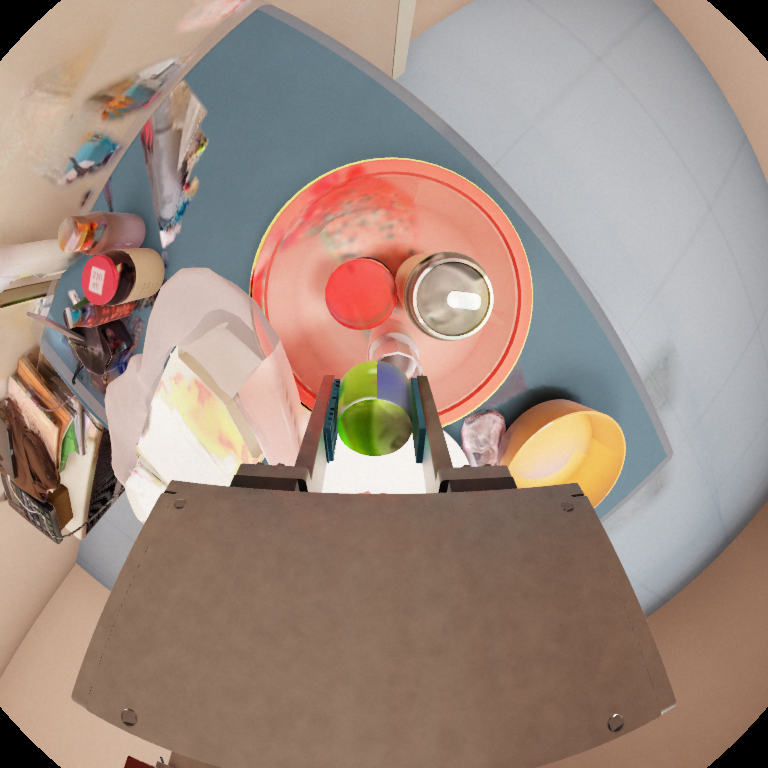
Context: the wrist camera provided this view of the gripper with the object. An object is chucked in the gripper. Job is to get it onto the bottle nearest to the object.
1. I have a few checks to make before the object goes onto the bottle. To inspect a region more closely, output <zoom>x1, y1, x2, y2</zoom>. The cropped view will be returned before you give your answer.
<zoom>270, 270, 460, 460</zoom>
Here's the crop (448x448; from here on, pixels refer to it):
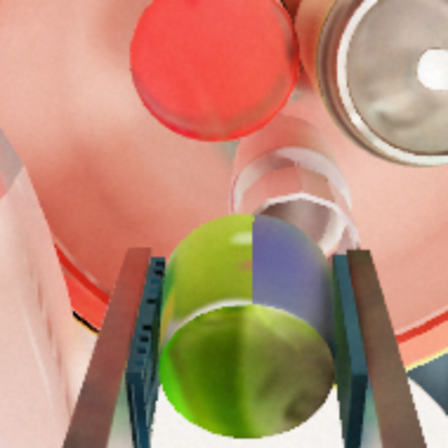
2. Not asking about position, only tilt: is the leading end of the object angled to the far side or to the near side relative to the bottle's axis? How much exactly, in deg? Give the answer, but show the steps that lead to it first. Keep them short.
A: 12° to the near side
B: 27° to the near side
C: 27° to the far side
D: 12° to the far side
Leading end at (248, 286)
30 mm back along its center line: (247, 365)
If it were straight, that would be at (247, 340)
The difference has a component of 26.3 px to the far side
At about 4.32 px/mm, that's 26.3 / 4.32 = 6.1 mm
Its tail end leans asin(6.1 / 30) = 12° that way, so its leading end points to the near side
So: A
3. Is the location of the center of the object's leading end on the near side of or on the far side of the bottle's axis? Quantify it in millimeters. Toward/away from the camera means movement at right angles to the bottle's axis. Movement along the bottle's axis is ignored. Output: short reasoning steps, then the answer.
Leading end at (248, 286), bottle at (297, 256)
Gap along the axis ≈ 21.6 mm
Pushed straight on, it lands at (248, 255)
Its miss has a component of 3.3 px to the near side
Scale that way ≈ 3.57 px/mm
Offset = 3.3 / 3.57 = 0.9 mm
So: near side, 0.9 mm
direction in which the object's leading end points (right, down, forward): [-0.01, -0.53, 0.85]
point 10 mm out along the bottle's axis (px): (299, 269)
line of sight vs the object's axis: 34°
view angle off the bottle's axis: 20°
